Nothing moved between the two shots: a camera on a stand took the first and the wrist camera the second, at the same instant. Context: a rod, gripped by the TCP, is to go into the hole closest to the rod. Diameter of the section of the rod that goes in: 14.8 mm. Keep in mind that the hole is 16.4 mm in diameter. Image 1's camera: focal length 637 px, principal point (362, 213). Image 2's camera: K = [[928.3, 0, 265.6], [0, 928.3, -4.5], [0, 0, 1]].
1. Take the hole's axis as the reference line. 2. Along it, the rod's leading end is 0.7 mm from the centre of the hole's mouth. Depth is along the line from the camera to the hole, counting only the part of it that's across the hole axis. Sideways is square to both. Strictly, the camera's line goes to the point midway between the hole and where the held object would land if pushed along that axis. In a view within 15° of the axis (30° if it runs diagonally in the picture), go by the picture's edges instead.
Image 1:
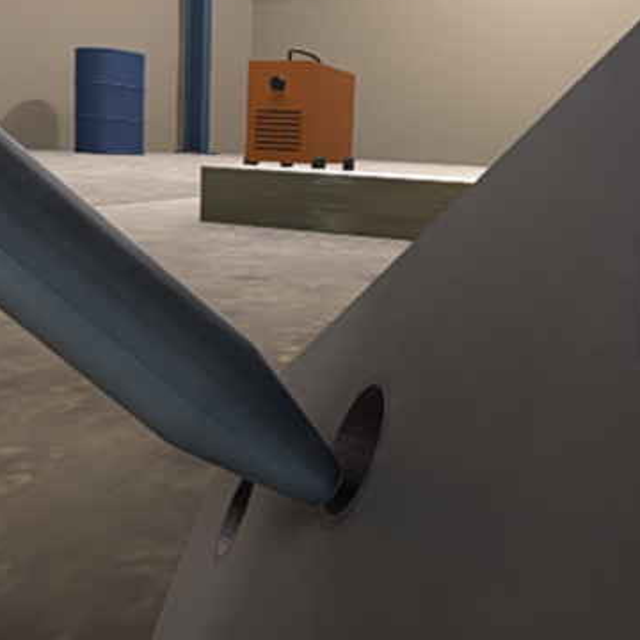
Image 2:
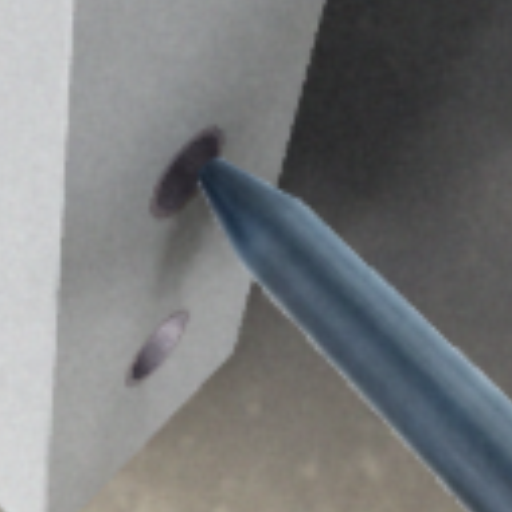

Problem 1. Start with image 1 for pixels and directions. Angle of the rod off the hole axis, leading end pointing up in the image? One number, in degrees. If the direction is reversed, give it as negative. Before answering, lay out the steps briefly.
Leading end at (330, 488)
30 mm back along its center line: (140, 332)
If it were straight, that would be at (96, 397)
The difference has a component of 76.4 px up in the image
At about 9.22 px/mm, that's 76.4 / 9.22 = 8.3 mm
Its back end leans asin(8.3 / 30) = 16° that way, so its leading end points down in the image
So: -16
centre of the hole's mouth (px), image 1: (352, 447)
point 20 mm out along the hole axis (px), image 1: (205, 386)
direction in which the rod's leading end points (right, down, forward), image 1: [0.74, 0.67, 0.13]
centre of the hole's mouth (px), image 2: (188, 173)
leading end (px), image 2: (208, 168)
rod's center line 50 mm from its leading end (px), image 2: (397, 361)
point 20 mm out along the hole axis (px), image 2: (274, 238)
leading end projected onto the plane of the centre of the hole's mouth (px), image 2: (205, 166)
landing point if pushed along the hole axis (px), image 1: (335, 490)

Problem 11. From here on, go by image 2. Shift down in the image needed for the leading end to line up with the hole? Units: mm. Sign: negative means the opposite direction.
2.8

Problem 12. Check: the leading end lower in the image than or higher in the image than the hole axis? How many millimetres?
higher, 2.8 mm
